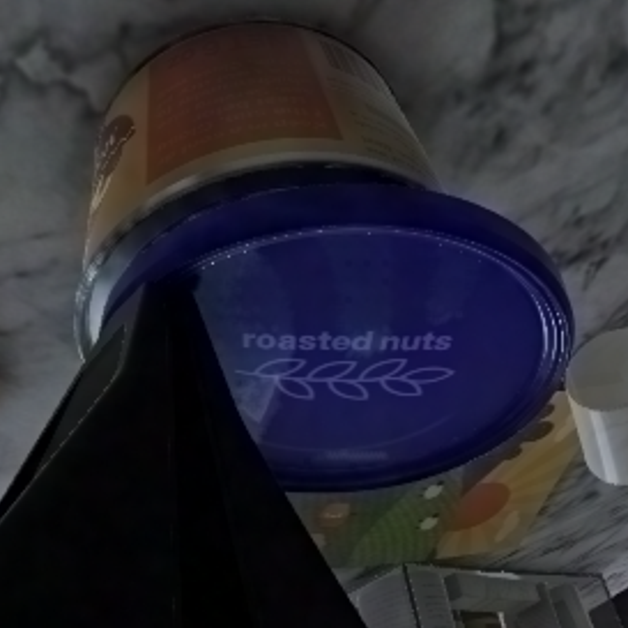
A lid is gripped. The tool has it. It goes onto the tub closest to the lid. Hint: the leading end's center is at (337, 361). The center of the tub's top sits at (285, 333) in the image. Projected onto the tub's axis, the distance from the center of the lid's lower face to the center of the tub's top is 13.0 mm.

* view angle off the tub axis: 49.1 degrees
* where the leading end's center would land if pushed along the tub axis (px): (324, 312)
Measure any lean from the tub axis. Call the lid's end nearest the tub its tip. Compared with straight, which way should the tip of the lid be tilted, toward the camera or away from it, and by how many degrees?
Away from the camera, 1.8°
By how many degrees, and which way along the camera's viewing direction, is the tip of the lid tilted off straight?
1.8° toward the camera
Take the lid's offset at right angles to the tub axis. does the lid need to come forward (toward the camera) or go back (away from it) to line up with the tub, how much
back, 3.7 mm
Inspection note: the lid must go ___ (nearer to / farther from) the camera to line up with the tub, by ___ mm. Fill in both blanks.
Farther from, 3.7 mm
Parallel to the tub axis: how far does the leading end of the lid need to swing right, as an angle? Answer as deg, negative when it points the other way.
-8.5
